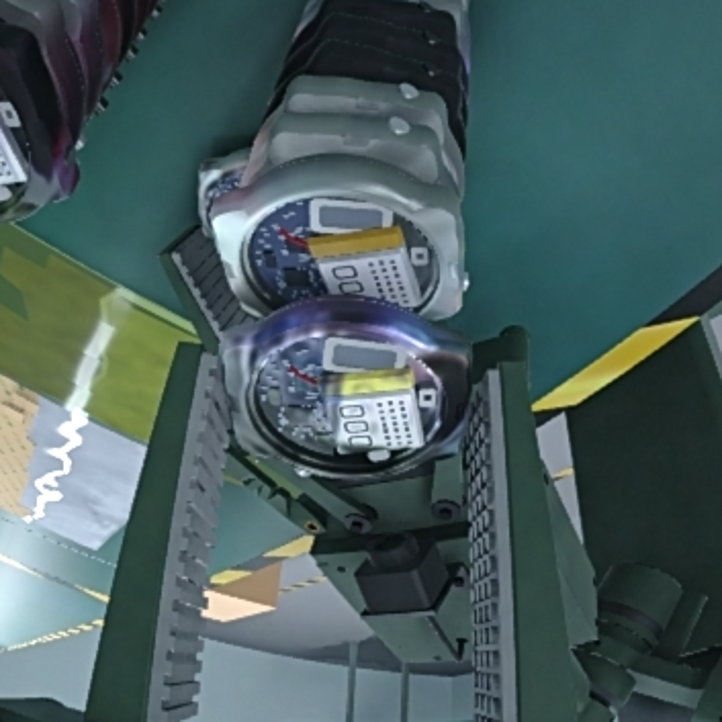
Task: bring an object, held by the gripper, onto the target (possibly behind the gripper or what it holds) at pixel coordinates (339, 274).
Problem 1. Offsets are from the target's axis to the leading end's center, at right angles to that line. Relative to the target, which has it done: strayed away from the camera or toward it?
away
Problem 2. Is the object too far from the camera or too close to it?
Too far from the camera, by 19.3 mm.
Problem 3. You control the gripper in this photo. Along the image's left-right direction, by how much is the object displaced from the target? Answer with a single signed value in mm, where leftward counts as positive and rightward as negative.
-4.0 mm
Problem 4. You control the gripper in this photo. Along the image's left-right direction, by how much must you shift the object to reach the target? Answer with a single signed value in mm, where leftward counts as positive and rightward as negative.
+4.0 mm
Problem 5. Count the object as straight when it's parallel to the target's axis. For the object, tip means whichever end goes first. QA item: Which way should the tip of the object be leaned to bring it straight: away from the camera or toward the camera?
The tip should be leaned 14° toward the camera.
